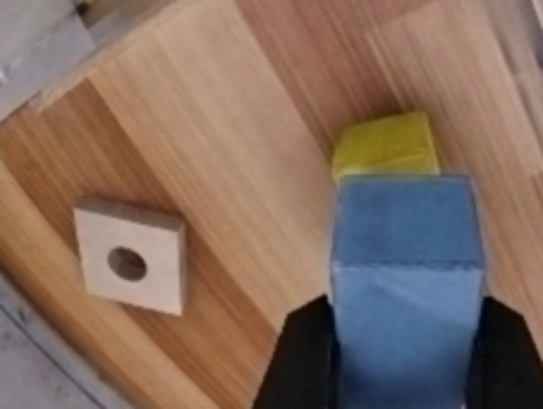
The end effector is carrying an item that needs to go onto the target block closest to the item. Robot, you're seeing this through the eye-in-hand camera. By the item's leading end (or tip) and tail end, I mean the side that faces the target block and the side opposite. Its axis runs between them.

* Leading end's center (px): (403, 269)
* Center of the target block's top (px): (404, 244)
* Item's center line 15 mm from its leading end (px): (404, 314)
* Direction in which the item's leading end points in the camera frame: [-0.01, -0.62, 0.78]
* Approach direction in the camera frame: [-0.01, -0.54, 0.84]
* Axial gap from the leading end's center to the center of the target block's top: 27.0 mm
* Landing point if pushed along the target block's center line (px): (401, 210)
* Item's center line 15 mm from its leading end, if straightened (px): (404, 310)
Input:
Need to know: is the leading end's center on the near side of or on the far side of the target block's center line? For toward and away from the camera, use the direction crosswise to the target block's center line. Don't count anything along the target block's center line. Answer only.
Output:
Near side
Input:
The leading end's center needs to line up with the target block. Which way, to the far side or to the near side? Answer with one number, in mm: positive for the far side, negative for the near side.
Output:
12.5
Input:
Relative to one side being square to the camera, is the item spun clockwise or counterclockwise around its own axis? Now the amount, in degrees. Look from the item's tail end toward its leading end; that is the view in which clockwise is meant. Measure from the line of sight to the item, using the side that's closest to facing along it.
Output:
Clockwise, 2°
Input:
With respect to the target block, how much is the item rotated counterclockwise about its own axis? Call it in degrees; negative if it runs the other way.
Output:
-14
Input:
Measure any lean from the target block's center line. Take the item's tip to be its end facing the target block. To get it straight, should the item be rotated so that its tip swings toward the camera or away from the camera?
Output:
Away from the camera
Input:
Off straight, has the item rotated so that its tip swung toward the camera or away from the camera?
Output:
Toward the camera
